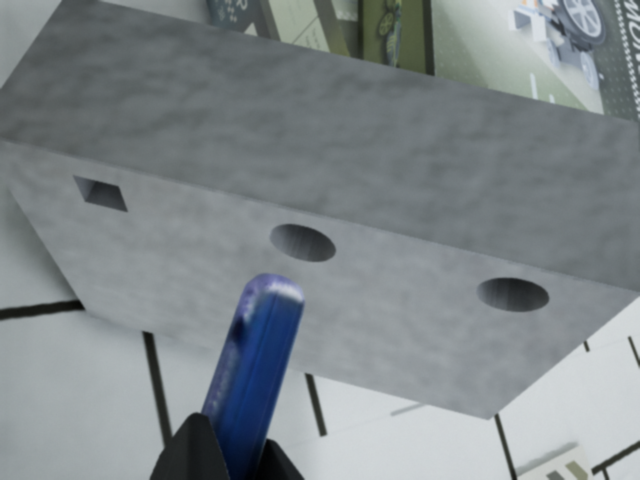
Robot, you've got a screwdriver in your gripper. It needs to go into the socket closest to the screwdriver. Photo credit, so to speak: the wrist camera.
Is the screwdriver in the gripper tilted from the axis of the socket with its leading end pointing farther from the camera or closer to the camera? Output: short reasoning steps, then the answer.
Leading end at (280,279)
30 mm back along its center line: (238,409)
If it were straight, that would be at (240,407)
The difference has a component of 3.3 px farther from the camera
At about 1.19 px/mm, that's 3.3 / 1.19 = 2.8 mm
Its back end leans asin(2.8 / 30) = 5° that way, so its leading end points closer to the camera
Answer: closer
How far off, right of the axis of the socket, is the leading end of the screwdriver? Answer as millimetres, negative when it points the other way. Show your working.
Leading end at (280,279), socket at (302,243)
Gap along the axis ≈ 10.5 mm
Pushed straight in, it lands at (292,240)
Its miss has a component of 10.5 px left
Scale that way ≈ 4.25 px/mm
Offset = 10.5 / 4.25 = 2.5 mm
Answer: -2.5
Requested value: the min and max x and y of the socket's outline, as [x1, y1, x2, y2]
[268, 224, 335, 262]
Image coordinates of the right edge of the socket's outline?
(335,253)
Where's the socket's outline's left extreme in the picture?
(269,233)
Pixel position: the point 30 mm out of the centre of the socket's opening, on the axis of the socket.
(266,362)
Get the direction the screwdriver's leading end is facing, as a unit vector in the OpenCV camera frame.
[0.26, -0.87, 0.42]
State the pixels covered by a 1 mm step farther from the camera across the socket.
2.1
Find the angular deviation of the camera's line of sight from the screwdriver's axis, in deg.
70
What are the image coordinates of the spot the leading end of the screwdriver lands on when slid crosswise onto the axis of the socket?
(290,282)
